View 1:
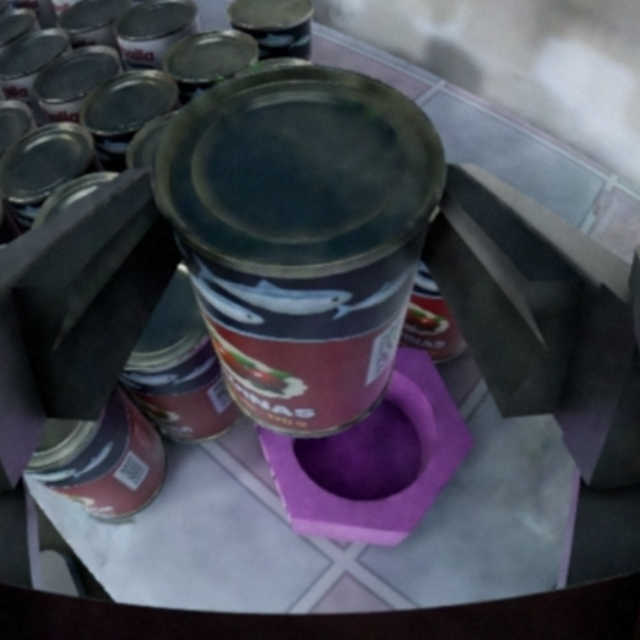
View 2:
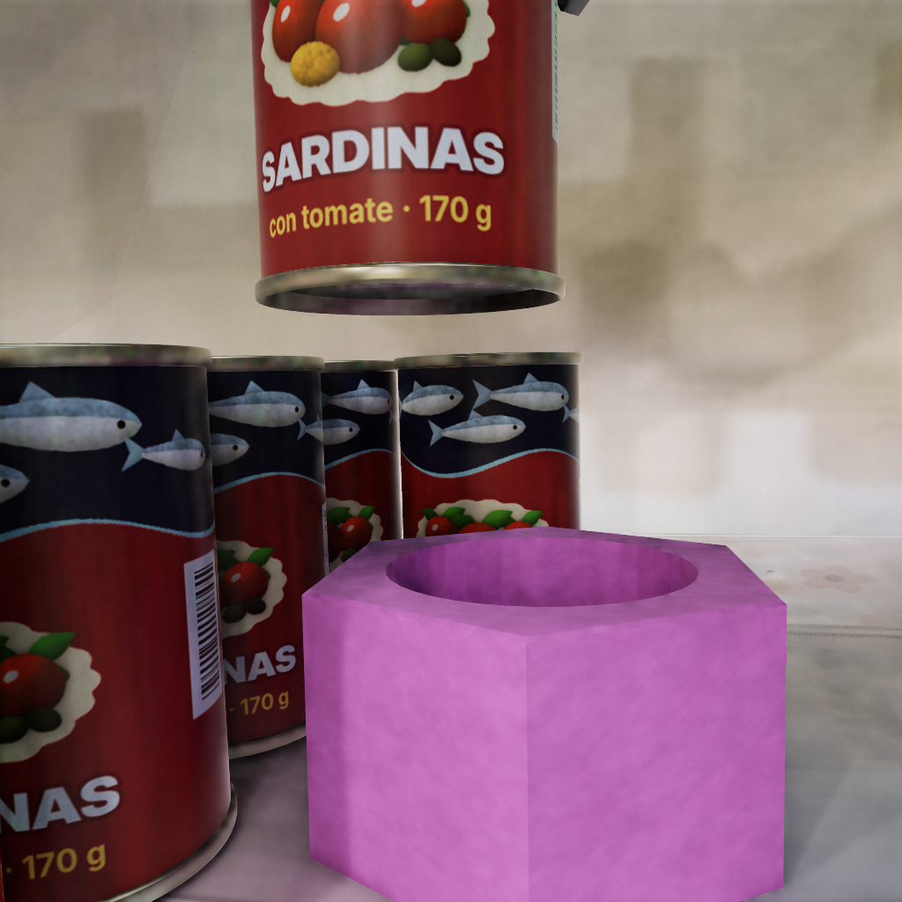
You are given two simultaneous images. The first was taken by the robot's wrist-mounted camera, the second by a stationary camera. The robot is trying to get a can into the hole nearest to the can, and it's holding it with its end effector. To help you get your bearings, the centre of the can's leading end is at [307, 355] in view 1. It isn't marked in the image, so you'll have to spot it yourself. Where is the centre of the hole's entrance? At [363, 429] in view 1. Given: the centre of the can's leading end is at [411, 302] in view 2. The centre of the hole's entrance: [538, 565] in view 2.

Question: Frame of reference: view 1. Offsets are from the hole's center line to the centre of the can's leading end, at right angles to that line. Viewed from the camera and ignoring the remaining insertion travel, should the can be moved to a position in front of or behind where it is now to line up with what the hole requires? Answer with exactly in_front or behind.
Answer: in_front
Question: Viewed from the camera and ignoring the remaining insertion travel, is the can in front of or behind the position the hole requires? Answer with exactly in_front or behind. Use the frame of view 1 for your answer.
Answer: behind
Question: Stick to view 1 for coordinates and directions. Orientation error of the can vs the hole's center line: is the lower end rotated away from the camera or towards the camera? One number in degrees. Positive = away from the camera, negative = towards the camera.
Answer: 1
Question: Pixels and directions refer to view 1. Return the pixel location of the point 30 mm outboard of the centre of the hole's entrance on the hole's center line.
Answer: [370, 402]
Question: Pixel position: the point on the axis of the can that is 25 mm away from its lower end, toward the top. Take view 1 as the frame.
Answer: [305, 316]
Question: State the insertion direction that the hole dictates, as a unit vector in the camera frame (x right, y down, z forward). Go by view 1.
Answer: [0.01, 0.56, 0.83]
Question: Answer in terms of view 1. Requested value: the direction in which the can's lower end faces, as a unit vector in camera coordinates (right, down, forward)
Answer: [0.02, 0.56, 0.83]
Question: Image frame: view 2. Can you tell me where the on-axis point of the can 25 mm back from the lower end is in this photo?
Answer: [408, 160]
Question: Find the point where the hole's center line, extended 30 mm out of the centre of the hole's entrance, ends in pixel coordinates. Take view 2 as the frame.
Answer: [537, 406]
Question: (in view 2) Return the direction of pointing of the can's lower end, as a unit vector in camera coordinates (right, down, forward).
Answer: [0.02, 1.00, 0.08]
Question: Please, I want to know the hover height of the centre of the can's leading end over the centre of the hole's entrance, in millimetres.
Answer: 49.1
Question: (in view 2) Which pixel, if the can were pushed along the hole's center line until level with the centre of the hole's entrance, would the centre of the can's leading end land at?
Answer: [417, 571]
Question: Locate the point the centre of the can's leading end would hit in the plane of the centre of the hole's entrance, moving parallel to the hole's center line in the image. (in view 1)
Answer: [309, 409]
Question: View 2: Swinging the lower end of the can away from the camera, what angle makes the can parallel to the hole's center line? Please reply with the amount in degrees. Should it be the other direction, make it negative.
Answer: -1
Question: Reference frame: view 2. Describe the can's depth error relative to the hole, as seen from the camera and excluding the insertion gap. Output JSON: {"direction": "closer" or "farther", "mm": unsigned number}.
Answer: {"direction": "closer", "mm": 4.0}
